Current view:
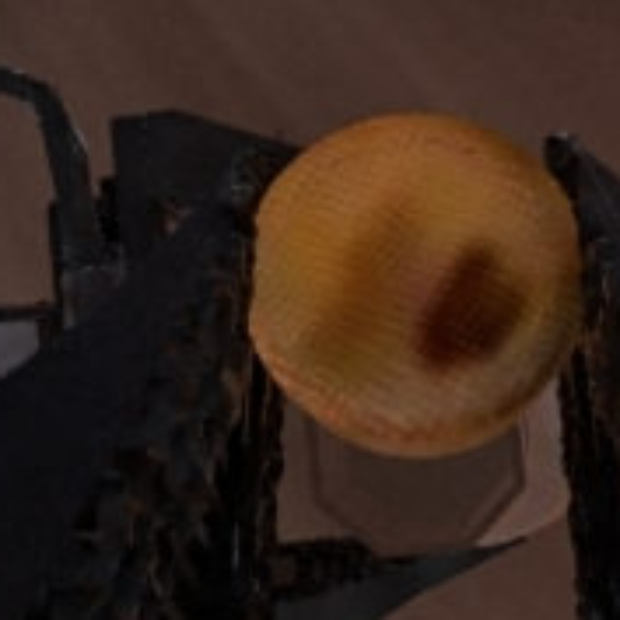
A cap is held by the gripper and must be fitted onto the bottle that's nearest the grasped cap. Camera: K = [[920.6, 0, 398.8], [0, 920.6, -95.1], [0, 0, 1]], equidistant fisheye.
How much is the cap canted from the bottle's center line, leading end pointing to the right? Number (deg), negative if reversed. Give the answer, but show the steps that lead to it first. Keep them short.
Leading end at (418, 313)
10 mm back along its center line: (416, 292)
If it were straight, that would be at (405, 315)
The difference has a component of 10.1 px to the right
At about 10.19 px/mm, that's 10.1 / 10.19 = 1.0 mm
Its back end leans asin(1.0 / 10) = 6° that way, so its leading end points to the left
Final answer: -6

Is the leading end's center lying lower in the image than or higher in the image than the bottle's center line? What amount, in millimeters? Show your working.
Leading end at (418, 313), bottle at (413, 456)
Gap along the axis ≈ 7.2 mm
Pushed straight on, it lands at (426, 313)
Its miss has a component of 143.5 px toward the top of the picture
Scale that way ≈ 8.34 px/mm
Offset = 143.5 / 8.34 = 17.2 mm
Final answer: Higher, 17.2 mm

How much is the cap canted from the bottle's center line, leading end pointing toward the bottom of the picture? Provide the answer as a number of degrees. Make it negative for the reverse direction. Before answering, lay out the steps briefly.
Leading end at (418, 313)
10 mm back along its center line: (416, 292)
If it were straight, that would be at (405, 315)
The difference has a component of 23.4 px toward the top of the picture
At about 9.97 px/mm, that's 23.4 / 9.97 = 2.3 mm
Its back end leans asin(2.3 / 10) = 13° that way, so its leading end points toward the bottom of the picture
Final answer: +13
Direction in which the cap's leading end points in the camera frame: [0.04, 0.62, 0.79]
